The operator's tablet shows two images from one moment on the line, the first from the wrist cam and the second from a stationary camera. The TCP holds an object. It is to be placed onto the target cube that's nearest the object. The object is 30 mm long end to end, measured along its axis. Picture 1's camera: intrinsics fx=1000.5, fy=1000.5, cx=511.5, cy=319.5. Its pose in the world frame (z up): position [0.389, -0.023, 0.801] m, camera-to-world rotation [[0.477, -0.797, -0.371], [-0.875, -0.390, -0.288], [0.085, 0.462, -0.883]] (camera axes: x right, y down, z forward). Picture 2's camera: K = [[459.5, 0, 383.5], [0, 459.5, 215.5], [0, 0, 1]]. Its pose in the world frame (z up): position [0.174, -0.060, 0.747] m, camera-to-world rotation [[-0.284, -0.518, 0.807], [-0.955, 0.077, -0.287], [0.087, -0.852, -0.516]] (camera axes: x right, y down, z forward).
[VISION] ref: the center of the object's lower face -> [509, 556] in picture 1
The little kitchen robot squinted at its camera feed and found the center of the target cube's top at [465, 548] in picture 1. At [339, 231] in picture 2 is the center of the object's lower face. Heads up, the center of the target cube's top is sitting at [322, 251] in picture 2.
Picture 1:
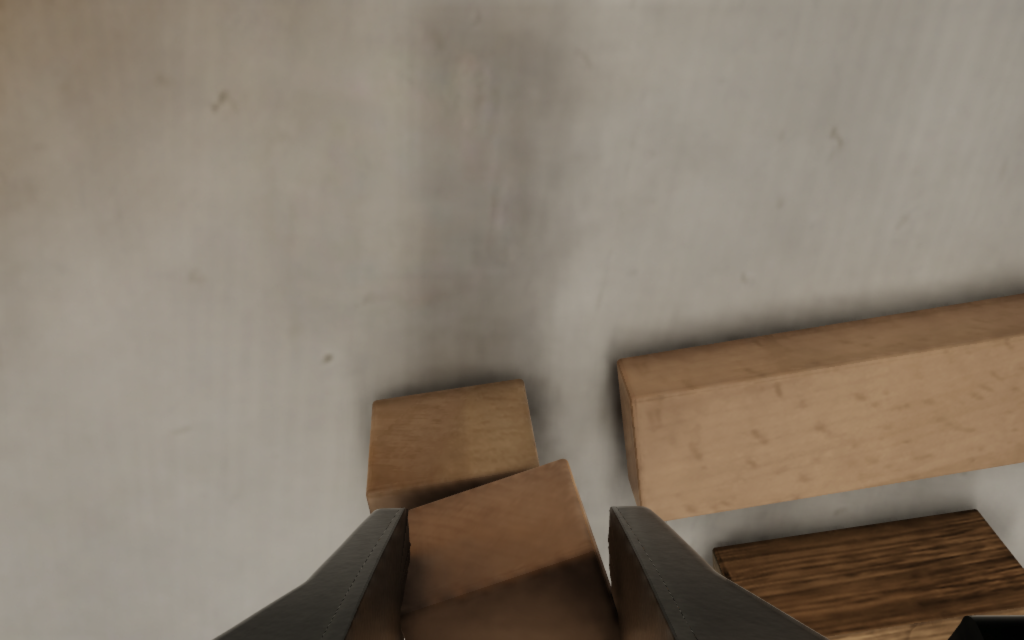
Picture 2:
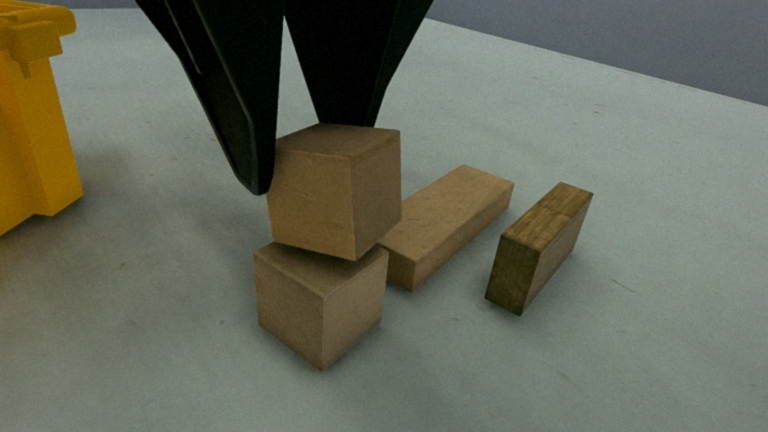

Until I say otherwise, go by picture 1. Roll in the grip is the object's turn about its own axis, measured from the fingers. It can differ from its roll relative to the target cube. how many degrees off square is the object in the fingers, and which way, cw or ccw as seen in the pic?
17° ccw

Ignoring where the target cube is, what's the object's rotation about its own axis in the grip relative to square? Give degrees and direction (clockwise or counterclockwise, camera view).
17° counterclockwise

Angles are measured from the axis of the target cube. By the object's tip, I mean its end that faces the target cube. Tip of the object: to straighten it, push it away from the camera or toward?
Toward

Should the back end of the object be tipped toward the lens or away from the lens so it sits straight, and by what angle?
Away from the lens, 10°

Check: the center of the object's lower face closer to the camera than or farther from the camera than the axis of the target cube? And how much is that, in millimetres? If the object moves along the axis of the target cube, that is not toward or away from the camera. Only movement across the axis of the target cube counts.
Closer, 1 mm

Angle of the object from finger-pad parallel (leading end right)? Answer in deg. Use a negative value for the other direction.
-4

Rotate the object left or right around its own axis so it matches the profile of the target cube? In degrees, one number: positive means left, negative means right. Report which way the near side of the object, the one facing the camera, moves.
-10

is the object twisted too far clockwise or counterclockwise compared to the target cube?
counterclockwise

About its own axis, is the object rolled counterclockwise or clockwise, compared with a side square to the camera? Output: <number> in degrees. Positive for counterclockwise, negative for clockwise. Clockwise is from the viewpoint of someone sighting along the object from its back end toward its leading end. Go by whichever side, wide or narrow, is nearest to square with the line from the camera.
10

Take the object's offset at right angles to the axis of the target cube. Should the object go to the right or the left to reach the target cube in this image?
The left

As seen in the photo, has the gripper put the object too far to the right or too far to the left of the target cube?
It has put it too far to the right.

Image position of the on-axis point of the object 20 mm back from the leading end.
[520, 625]

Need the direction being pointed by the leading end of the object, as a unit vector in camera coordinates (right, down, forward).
[-0.09, -0.31, 0.95]

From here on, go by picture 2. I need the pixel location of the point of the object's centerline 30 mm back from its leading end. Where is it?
[332, 137]

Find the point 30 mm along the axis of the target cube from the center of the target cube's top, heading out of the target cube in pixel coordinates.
[324, 161]

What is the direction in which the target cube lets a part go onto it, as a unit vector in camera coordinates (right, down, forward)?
[-0.09, 0.85, 0.52]

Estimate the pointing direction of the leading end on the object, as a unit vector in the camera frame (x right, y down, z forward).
[0.03, 0.91, 0.41]

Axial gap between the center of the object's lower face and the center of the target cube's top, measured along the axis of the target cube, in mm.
4 mm

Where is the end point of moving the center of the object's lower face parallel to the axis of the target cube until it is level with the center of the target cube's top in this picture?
[339, 241]

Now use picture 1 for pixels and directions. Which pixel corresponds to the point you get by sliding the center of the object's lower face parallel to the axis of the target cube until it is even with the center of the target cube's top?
[507, 541]
